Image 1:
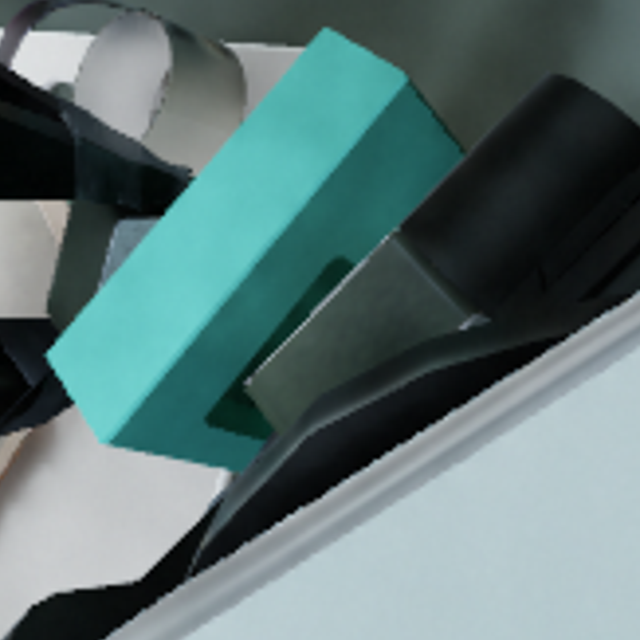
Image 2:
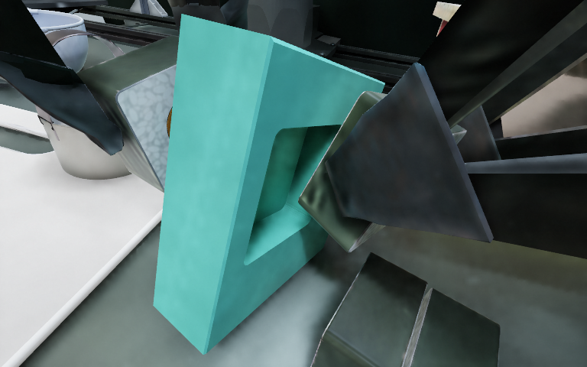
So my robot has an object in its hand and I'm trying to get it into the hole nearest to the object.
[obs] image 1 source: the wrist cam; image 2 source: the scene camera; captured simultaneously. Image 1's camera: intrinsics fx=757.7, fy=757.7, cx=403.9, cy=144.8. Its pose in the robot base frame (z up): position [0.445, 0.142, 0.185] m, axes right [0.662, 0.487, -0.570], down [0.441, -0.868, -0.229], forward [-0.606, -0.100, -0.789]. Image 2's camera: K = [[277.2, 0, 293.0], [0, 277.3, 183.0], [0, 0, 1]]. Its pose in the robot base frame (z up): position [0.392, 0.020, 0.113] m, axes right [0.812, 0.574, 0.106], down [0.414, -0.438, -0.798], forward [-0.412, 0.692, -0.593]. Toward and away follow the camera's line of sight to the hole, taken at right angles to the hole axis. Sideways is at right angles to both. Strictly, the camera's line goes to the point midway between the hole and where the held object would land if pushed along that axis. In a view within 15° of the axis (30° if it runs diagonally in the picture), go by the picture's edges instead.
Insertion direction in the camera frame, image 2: [-0.81, -0.41, 0.41]
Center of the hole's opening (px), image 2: [298, 189]
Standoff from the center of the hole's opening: 8.3 mm
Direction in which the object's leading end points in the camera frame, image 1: [-0.65, -0.62, 0.43]
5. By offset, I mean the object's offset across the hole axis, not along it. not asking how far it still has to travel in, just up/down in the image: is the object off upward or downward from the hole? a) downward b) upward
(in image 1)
b
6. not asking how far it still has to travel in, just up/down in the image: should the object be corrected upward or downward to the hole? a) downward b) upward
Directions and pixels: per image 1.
a
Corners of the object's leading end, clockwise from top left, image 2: [356, 87], [408, 96], [352, 182], [293, 204]
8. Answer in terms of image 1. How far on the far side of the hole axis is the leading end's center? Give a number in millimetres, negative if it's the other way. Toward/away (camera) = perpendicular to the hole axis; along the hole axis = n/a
-17.3
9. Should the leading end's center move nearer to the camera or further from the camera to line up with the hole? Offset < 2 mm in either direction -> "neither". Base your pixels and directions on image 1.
Further
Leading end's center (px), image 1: [354, 312]
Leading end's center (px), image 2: [354, 147]
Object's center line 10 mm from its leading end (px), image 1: [388, 352]
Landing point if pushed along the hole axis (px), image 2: [331, 138]
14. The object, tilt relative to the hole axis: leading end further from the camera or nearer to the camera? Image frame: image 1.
Nearer
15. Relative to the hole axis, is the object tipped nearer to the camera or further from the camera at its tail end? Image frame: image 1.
Further
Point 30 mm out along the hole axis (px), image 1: [421, 462]
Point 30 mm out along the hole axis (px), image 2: [391, 236]
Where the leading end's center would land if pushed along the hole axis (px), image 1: [327, 287]
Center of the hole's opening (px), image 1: [323, 361]
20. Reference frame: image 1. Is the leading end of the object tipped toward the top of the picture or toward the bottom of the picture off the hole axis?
Up
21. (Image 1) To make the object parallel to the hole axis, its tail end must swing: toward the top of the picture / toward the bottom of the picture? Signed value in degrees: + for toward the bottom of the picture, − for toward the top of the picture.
-5
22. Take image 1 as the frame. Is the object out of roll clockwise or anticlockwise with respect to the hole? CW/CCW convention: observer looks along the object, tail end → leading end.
Anticlockwise
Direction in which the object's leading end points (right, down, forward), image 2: [-0.66, -0.62, 0.42]
